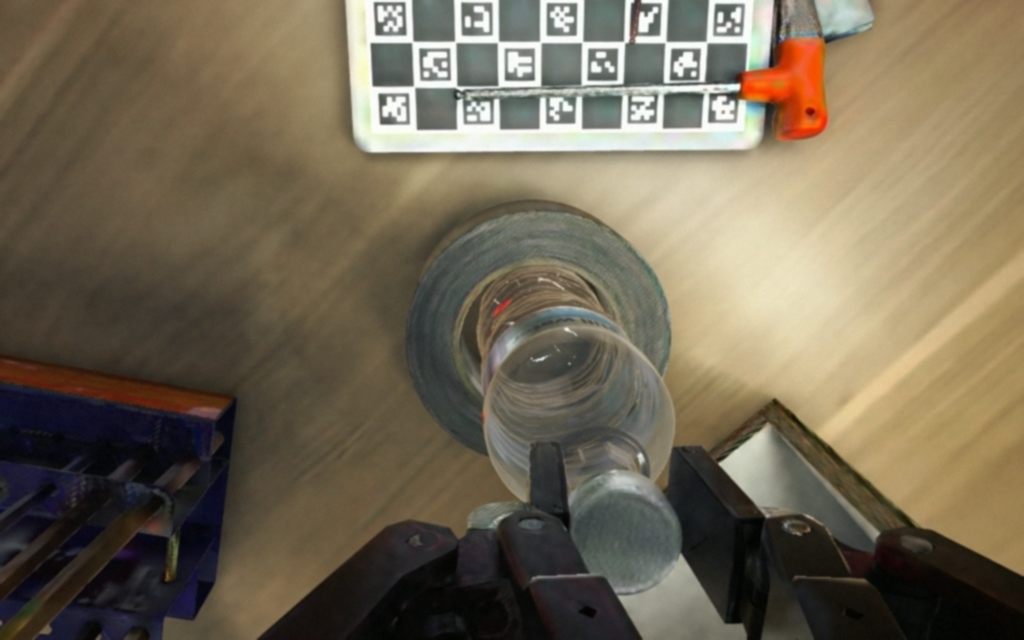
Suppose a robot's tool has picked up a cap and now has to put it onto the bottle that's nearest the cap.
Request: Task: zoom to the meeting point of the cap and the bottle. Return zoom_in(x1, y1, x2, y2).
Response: zoom_in(510, 320, 770, 580)
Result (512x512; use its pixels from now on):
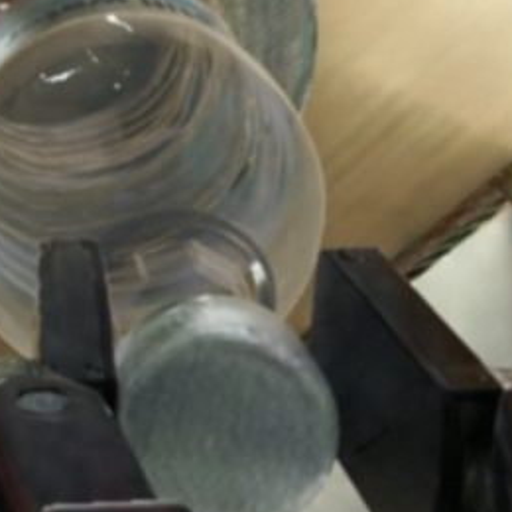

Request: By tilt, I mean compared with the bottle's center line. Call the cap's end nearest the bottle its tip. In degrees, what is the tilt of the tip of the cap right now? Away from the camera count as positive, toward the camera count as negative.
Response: +2.0°

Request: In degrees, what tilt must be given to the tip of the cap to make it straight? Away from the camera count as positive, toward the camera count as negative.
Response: -2.0°

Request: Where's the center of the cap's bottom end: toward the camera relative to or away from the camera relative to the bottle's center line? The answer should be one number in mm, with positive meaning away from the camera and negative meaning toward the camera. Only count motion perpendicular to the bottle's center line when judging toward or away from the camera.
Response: -6.2

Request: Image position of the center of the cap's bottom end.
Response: (209, 397)

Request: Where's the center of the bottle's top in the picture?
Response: (183, 333)

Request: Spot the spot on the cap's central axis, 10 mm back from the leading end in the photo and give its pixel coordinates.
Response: (227, 442)

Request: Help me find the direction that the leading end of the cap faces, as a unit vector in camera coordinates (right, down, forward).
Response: [-0.05, -0.22, 0.97]

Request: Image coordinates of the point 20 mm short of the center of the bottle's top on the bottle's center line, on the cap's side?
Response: (211, 412)

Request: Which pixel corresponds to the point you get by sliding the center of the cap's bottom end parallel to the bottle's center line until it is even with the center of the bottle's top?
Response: (172, 294)
